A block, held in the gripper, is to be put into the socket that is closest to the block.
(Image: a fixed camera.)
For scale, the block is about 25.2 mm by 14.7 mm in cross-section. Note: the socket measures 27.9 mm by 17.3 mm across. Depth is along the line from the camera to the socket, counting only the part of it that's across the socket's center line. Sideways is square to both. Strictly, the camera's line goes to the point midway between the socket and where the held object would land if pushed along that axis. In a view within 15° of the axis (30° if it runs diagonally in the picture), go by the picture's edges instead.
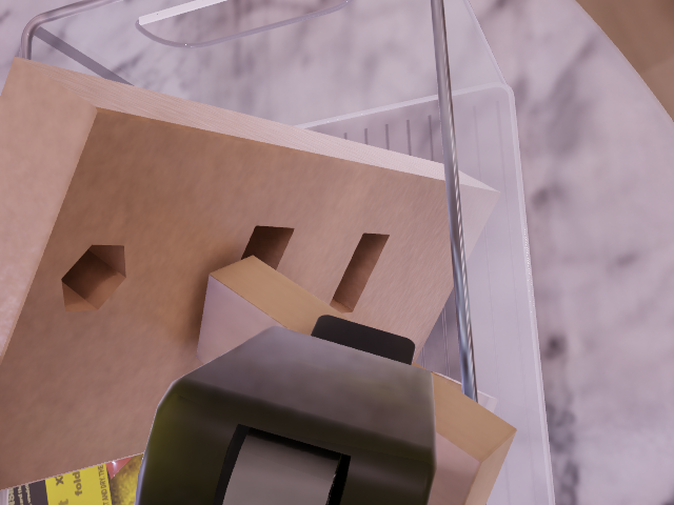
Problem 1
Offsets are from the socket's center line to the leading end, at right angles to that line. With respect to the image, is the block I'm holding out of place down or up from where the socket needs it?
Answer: down

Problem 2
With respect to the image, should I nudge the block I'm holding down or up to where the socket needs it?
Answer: up

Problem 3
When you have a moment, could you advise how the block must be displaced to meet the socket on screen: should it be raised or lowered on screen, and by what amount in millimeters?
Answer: Raised, 10.5 mm

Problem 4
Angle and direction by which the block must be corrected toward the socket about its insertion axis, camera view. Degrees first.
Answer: 20.3° clockwise

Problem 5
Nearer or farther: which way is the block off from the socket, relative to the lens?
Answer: Nearer

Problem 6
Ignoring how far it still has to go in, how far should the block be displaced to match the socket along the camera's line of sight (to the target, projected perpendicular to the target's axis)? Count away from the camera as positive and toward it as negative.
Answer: +7.9 mm
